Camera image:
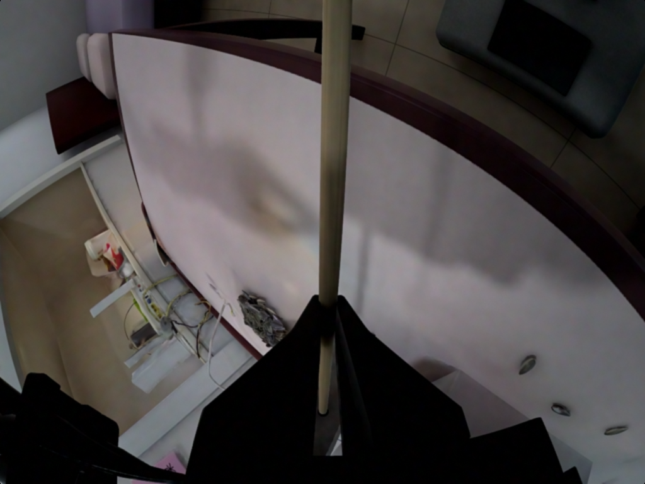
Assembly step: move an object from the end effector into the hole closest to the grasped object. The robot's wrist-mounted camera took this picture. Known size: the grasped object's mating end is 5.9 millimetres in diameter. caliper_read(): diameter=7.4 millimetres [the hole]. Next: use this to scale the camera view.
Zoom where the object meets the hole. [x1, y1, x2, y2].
[270, 350, 370, 450]
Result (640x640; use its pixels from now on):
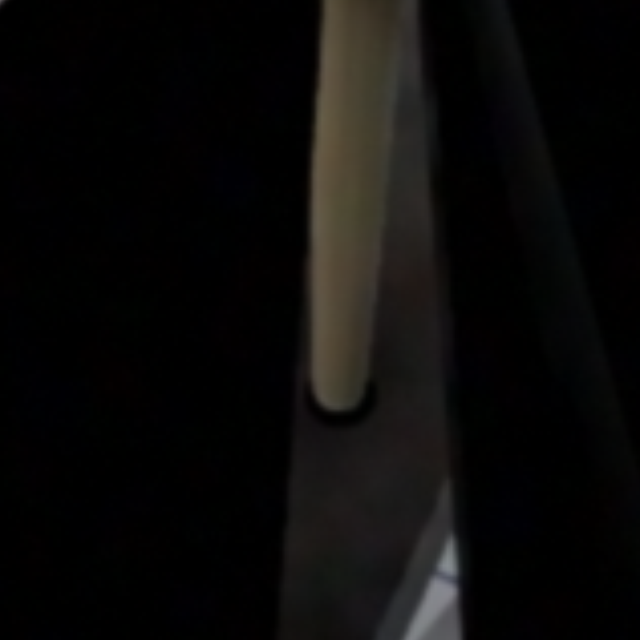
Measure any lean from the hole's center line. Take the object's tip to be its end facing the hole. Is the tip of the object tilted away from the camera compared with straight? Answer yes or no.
no
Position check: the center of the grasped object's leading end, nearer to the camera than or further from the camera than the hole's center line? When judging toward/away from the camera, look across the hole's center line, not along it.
Nearer
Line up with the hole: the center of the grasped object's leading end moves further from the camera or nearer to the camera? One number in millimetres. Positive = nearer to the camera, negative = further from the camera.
-3.2
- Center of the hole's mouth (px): (340, 395)
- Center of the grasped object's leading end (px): (339, 391)
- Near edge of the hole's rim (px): (346, 424)
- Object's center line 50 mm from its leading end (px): (349, 186)
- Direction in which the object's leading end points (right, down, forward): [-0.02, 0.84, 0.55]
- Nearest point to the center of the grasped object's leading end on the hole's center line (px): (334, 366)
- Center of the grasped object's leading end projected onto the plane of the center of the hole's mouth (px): (345, 419)
